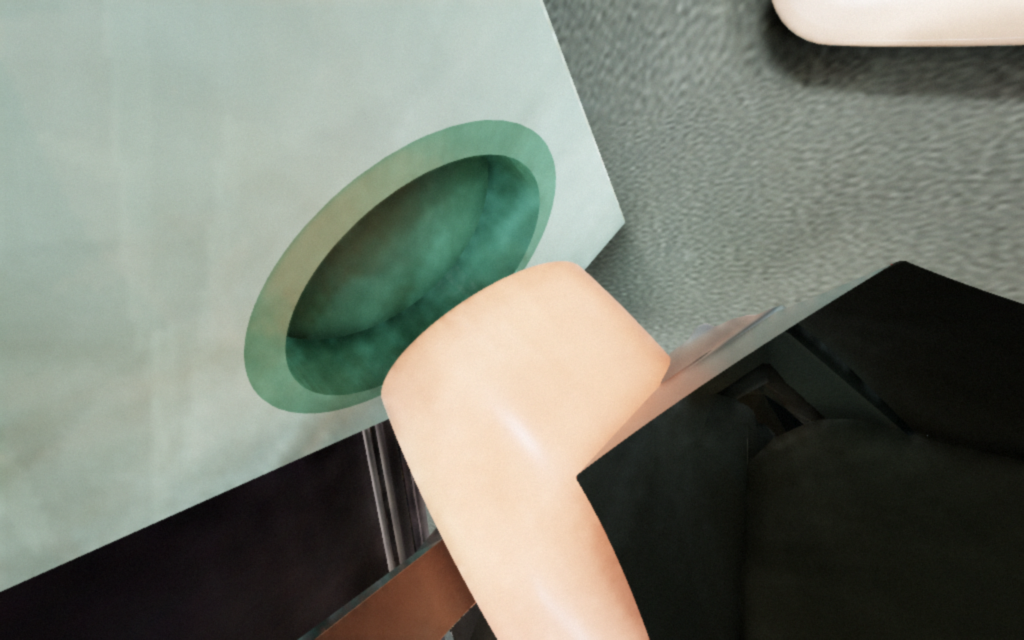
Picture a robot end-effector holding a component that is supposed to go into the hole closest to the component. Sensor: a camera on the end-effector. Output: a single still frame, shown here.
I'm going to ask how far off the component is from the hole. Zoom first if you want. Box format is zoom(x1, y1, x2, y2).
zoom(100, 10, 730, 640)
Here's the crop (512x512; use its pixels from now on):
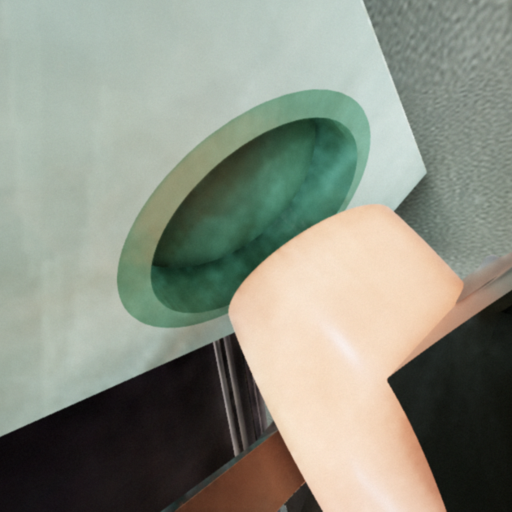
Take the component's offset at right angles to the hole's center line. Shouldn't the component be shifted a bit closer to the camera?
Yes
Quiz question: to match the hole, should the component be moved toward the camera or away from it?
Toward it
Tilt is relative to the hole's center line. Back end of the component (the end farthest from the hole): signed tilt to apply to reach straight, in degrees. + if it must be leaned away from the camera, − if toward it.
3°
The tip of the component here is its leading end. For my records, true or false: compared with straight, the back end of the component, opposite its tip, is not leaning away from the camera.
True
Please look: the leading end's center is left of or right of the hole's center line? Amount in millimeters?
right, 0.4 mm
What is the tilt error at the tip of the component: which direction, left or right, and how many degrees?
Right, 10°
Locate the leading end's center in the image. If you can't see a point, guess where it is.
(316, 267)
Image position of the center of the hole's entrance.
(275, 229)
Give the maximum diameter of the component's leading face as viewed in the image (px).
194 px
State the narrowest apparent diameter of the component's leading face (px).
62 px
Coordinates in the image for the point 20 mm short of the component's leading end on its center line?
(377, 358)
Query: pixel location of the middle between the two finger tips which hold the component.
(421, 327)
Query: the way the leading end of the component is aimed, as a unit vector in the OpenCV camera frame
[-0.56, -0.77, 0.31]
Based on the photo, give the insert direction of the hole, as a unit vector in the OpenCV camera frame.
[-0.70, -0.67, 0.25]
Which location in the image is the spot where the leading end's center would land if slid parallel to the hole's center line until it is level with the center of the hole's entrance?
(289, 240)
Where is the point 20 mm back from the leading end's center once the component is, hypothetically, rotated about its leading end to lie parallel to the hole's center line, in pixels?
(392, 344)
